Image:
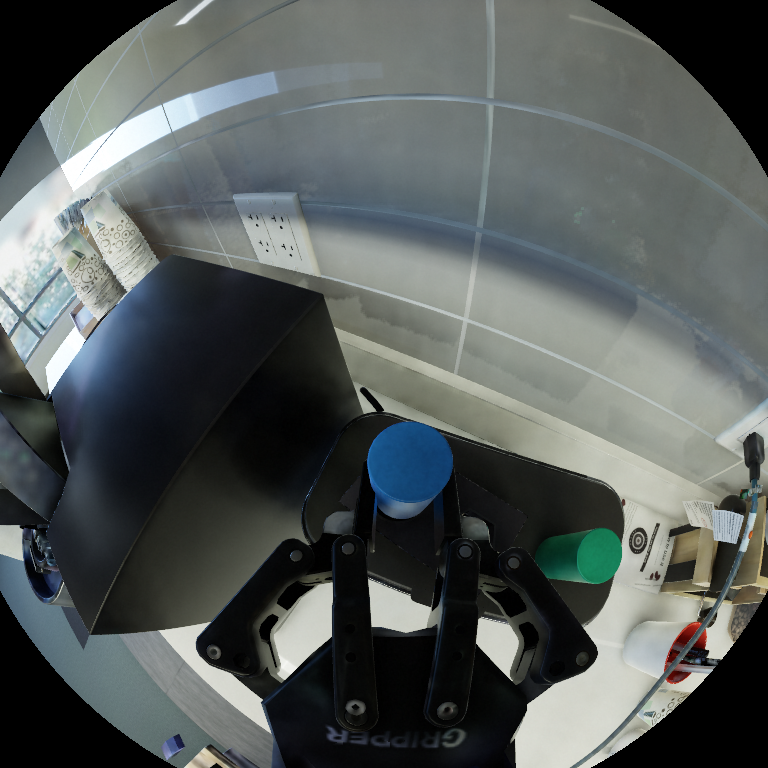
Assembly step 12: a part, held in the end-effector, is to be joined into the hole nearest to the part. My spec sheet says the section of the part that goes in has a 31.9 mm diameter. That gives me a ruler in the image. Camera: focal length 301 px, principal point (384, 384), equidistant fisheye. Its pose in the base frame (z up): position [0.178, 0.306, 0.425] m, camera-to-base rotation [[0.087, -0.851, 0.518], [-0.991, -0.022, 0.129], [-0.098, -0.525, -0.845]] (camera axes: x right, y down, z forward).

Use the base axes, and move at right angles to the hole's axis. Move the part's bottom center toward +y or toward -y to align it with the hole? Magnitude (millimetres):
2.4 mm +y
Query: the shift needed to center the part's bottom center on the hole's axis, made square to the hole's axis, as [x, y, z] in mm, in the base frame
[0.4, 2.4, 0.0]
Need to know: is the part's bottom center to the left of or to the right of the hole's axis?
right
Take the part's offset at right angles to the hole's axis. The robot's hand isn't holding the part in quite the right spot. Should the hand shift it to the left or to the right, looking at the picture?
It should shift it to the left.
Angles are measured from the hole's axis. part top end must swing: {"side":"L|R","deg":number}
{"side":"L","deg":5}
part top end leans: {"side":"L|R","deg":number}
{"side":"R","deg":5}
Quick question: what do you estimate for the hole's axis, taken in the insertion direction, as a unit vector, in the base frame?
[0.00, 0.00, -1.00]
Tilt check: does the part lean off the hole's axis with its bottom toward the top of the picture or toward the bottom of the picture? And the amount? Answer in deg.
1° up
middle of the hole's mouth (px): (398, 492)
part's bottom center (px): (402, 491)
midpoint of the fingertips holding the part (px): (405, 474)
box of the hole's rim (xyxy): [369, 465, 427, 520]
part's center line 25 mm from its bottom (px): (405, 482)
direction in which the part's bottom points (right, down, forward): [0.01, 0.51, 0.86]
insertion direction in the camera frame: [0.10, 0.52, 0.85]
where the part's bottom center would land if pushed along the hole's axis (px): (402, 493)
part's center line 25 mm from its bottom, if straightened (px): (400, 481)
